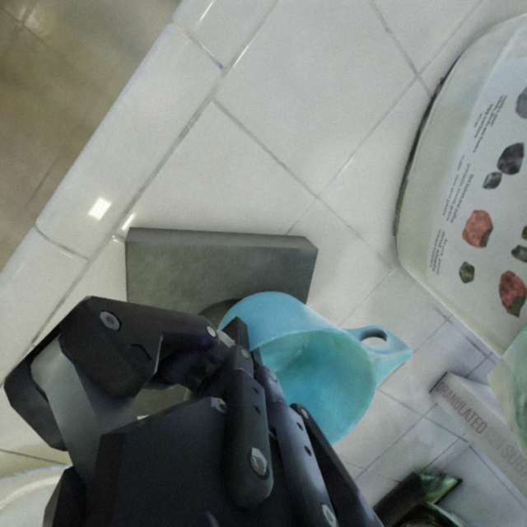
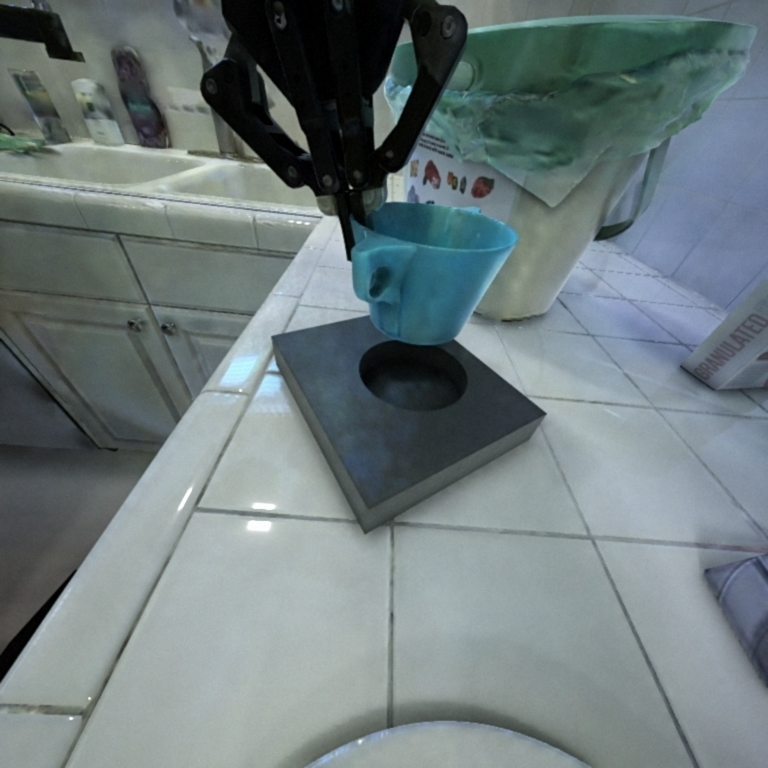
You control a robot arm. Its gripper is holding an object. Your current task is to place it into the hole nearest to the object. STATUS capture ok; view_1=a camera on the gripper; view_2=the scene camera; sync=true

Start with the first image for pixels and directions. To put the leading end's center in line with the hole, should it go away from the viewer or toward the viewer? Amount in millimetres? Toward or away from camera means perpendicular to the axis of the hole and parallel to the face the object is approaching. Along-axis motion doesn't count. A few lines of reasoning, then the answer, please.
The first image: leading end at [263, 331], hole at [232, 340]
The second image: leading end at [415, 320], hole at [413, 370]
Let g be the gap along the axis, d the offset away from the first image's camera, and s the offset to the right in the first image
s ≈ 23.8 mm
In the first image it looks 0.0 mm out along the axis: 0.64 g + 0.77 d - 0.05 s = 0.0
In the second image it looks 36.5 mm out along the axis: 0.78 g - 0.27 d + 0.57 s = 36.5
Solving: g = 23.2 mm, d = -17.8 mm
Answer: Away, 17.8 mm

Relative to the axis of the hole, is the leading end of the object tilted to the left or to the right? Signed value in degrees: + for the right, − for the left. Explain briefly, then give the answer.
Leading end at [263, 331]
50 mm back along its center line: [285, 384]
If it were straight, that would be at [285, 384]
The difference has a component of 0.4 px to the right
At about 1.74 px/mm, that's 0.4 / 1.74 = 0.2 mm
Its back end leans asin(0.2 / 50) = 0° that way
Answer: 0
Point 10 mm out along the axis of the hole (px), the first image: [235, 349]
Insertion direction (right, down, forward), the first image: [-0.25, -0.42, 0.87]
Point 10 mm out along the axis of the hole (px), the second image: [415, 359]
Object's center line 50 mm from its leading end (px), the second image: [429, 249]
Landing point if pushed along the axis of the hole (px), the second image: [410, 346]
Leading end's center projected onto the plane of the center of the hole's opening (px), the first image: [255, 313]

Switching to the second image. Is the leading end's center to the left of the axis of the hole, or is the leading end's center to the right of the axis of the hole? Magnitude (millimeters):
Left, 5.6 mm

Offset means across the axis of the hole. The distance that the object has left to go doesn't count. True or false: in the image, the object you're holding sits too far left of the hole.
True

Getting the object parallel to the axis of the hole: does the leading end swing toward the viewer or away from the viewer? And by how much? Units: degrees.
0°
